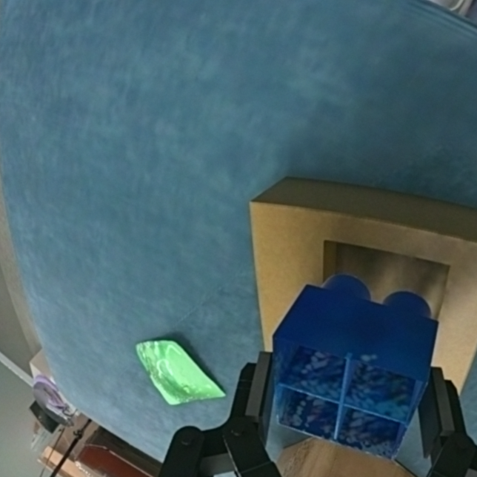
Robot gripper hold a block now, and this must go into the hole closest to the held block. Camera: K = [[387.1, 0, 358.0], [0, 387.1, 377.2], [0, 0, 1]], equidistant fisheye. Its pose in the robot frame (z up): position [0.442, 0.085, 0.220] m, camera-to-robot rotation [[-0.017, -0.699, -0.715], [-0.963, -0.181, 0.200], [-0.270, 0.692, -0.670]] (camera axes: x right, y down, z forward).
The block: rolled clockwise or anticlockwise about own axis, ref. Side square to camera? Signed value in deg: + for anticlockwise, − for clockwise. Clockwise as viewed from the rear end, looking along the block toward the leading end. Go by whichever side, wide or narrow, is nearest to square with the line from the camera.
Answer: +7
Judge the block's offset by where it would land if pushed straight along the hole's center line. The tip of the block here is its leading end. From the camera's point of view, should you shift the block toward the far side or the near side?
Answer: The near side
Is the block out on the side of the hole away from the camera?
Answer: Yes
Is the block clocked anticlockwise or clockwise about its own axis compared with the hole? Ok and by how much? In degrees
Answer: Clockwise, 4°
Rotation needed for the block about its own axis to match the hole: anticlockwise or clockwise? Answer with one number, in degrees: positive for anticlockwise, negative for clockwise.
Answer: +4
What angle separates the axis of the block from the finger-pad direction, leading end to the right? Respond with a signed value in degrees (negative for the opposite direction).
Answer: +16
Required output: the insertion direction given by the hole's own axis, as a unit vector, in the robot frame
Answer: [0.00, 0.00, -1.00]
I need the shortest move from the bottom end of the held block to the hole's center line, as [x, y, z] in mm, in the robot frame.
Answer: [6.5, -1.6, 0.0]
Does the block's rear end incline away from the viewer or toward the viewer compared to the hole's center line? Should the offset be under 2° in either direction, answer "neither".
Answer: neither
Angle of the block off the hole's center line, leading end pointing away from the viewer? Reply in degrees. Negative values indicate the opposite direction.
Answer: -1
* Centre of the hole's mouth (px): (379, 304)
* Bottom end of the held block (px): (372, 324)
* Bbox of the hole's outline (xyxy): [322, 239, 451, 361]
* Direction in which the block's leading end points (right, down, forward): [0.27, -0.71, 0.65]
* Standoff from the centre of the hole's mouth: 10.5 mm
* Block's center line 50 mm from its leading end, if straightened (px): (345, 389)
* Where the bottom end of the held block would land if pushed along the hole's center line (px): (376, 313)
